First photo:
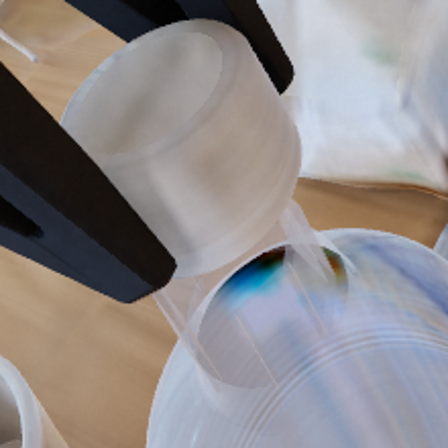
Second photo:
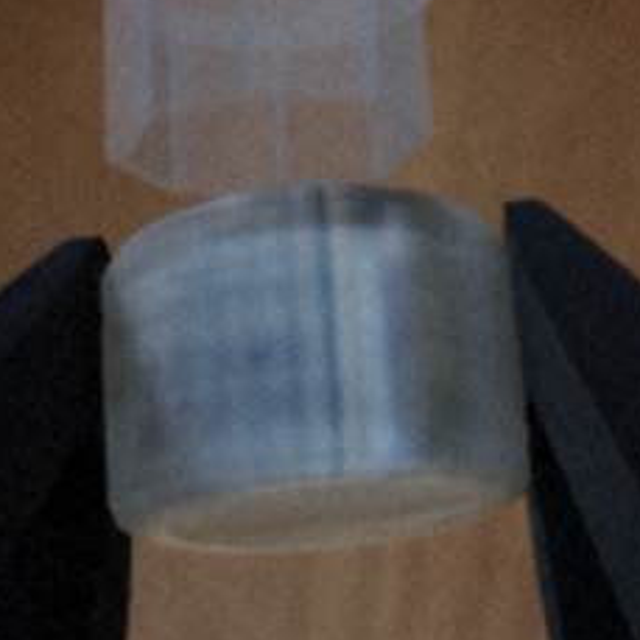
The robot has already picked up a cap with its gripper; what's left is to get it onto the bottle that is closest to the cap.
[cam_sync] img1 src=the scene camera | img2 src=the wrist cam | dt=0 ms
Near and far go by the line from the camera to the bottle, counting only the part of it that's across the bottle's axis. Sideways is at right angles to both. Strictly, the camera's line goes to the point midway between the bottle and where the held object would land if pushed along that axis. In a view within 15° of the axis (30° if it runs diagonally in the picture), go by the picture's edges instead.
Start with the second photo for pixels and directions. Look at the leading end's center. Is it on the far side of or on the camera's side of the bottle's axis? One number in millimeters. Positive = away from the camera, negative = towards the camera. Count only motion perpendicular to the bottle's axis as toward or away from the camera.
0

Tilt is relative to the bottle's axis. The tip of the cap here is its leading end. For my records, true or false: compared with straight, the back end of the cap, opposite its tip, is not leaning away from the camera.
True

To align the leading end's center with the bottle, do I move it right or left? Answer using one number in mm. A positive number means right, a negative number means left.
-2

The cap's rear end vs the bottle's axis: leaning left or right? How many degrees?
0.7 degrees right
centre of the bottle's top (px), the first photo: [221, 243]
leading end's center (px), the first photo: [210, 192]
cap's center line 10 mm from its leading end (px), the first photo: [179, 139]
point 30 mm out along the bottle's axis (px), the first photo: [133, 89]
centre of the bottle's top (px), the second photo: [269, 149]
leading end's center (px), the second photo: [307, 249]
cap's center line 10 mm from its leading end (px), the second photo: [316, 383]
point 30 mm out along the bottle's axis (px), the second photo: [289, 566]
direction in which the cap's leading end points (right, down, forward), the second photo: [-0.09, -0.92, 0.39]
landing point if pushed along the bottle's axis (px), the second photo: [301, 148]
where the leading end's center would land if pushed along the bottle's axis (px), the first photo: [231, 229]
